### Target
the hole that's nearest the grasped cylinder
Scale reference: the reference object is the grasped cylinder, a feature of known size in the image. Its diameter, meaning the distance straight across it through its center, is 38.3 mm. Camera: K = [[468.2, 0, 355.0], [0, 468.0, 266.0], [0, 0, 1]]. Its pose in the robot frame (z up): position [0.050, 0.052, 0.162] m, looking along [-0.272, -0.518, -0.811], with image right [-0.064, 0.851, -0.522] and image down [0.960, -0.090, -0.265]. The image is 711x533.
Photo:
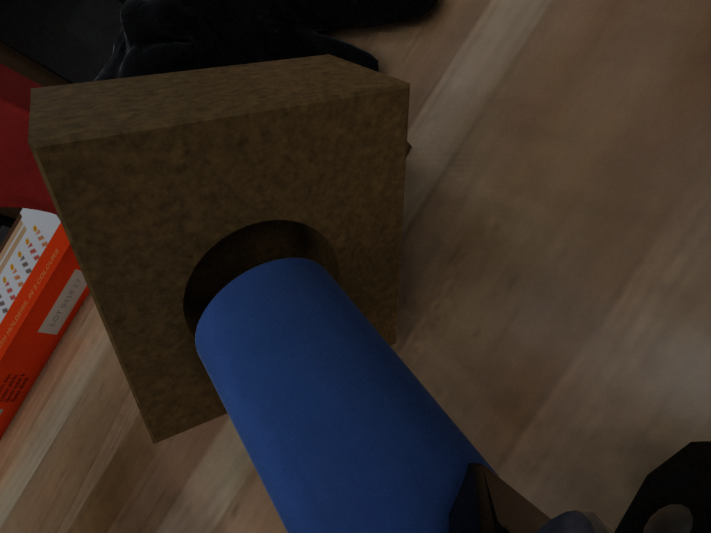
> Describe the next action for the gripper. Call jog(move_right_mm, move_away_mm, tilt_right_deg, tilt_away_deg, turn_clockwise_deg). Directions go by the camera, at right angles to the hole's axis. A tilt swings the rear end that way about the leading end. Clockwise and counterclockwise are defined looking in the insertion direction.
jog(3.0, 0.0, -1, -12, 0)
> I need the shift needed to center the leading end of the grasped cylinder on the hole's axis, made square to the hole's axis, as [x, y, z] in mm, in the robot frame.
[-1.8, 1.9, -1.3]
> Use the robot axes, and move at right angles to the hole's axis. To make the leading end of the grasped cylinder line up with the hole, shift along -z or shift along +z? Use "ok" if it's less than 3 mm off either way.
ok
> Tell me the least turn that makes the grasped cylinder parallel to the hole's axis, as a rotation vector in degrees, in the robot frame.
[8, -8, 4]
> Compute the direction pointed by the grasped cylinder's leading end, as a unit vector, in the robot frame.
[-0.71, -0.71, -0.01]
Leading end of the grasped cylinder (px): (267, 314)
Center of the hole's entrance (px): (267, 293)
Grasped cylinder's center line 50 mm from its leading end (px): (379, 484)
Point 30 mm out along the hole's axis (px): (314, 364)
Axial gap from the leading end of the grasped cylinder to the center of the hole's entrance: 7.2 mm
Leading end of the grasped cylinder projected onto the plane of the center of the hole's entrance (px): (257, 299)
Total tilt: 12°
